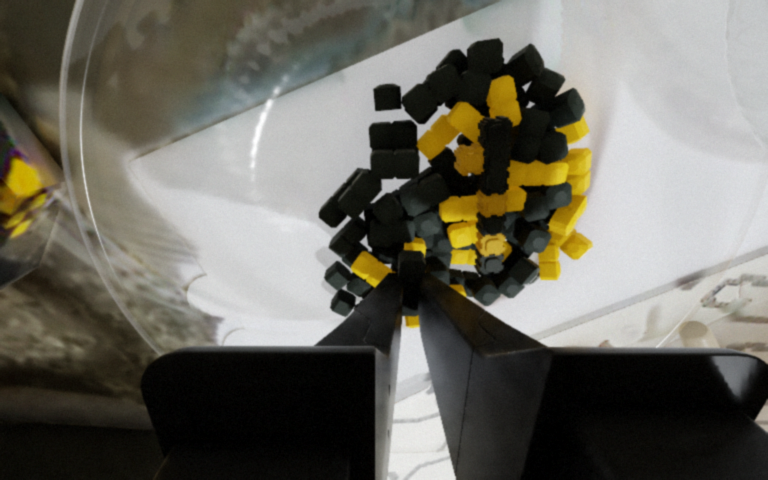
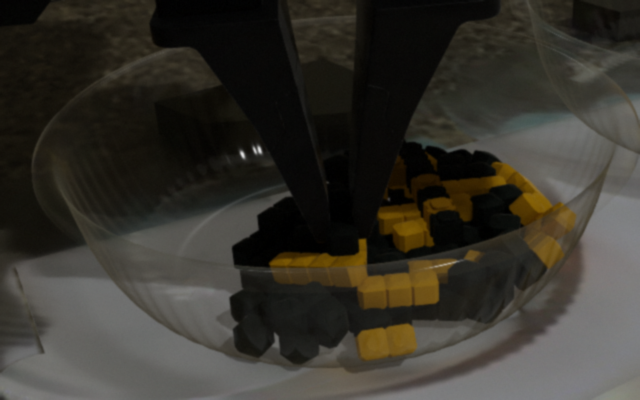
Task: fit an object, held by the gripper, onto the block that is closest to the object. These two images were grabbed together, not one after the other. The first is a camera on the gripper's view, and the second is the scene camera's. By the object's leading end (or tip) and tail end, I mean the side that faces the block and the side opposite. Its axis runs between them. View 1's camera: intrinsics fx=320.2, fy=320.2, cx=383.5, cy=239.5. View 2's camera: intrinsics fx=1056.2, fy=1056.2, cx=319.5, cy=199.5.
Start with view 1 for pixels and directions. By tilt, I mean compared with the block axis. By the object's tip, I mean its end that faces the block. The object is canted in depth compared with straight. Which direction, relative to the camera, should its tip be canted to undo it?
Away from the camera
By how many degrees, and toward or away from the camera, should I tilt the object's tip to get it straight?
4 degrees, away from the camera.
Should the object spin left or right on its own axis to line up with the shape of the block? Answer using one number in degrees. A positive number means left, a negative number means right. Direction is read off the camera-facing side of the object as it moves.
-3
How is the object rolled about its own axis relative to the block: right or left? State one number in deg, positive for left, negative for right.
3
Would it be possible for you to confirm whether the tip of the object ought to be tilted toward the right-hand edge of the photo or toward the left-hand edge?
It ought to be tilted toward the left-hand edge.
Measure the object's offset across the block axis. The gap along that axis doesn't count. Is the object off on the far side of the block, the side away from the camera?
Yes
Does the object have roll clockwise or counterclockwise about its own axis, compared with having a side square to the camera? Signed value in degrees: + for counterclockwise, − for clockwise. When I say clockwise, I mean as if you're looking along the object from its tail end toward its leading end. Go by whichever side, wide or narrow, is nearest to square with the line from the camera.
-11
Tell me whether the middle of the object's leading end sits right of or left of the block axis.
left
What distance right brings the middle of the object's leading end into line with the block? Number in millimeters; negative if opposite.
3.0
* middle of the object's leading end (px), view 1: (408, 278)
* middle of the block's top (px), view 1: (414, 262)
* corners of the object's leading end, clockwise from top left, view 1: (399, 249), (424, 250), (417, 304), (394, 303)
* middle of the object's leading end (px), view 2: (342, 231)
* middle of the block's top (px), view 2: (352, 246)
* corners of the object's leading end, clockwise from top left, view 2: (326, 208), (356, 206), (359, 255), (327, 257)
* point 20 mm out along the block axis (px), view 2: (348, 184)
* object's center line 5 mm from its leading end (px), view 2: (341, 216)
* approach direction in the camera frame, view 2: [0.07, 0.87, 0.49]
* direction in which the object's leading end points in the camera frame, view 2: [0.08, 0.84, 0.54]
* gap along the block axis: 7.0 mm
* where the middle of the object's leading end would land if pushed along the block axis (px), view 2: (344, 252)
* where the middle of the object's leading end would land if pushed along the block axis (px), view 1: (407, 268)
